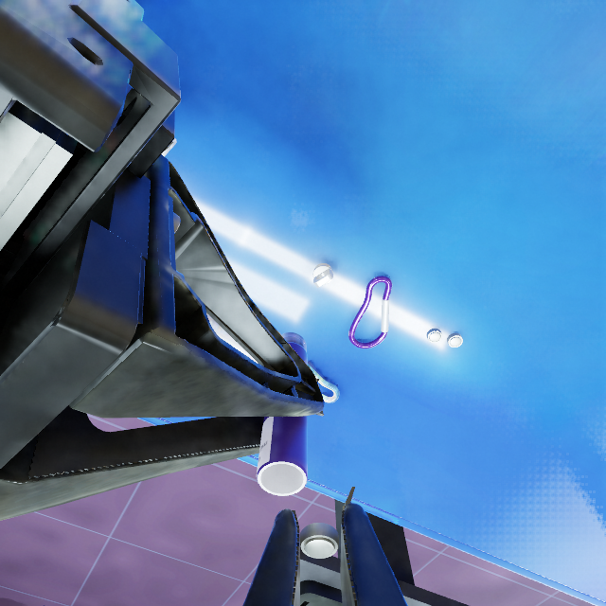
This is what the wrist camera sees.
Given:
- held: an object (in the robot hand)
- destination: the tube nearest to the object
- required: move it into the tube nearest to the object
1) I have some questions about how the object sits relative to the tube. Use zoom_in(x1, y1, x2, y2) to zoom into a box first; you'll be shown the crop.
zoom_in(240, 386, 460, 606)
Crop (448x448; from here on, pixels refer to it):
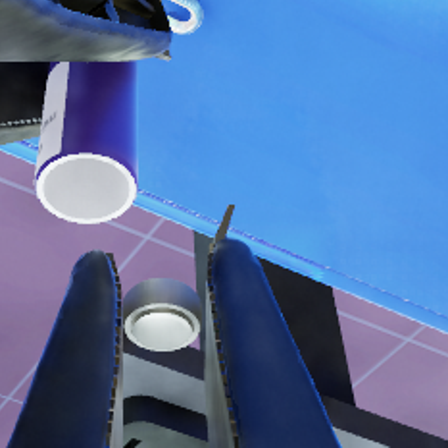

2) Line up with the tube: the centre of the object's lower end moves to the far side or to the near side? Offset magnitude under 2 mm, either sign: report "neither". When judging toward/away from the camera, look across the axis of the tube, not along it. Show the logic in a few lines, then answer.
Leading end at (161, 301), tube at (86, 188)
Gap along the axis ≈ 12.5 mm
Pushed straight in, it lands at (160, 206)
Its miss has a component of 15.5 px to the far side
Scale that way ≈ 5.55 px/mm
Offset = 15.5 / 5.55 = 2.8 mm
=> near side

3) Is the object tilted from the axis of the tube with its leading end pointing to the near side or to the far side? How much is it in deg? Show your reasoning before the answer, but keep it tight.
If it were straight, the object would be seen about 56° from end-on
It's seen about 56° from end-on
Its rear end leans 56 - 56 = 0°
=> 0°

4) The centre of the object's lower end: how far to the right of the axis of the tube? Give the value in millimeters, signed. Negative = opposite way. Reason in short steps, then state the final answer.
Leading end at (161, 301), tube at (86, 188)
Gap along the axis ≈ 12.5 mm
Pushed straight in, it lands at (160, 206)
Its miss has a component of 74.5 px right
Scale that way ≈ 8.06 px/mm
Offset = 74.5 / 8.06 = 9.2 mm
=> 9.2

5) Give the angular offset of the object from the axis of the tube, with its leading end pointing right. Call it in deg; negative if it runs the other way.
0
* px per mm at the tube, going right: 8.1
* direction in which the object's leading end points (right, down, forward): [0.02, -0.46, 0.89]
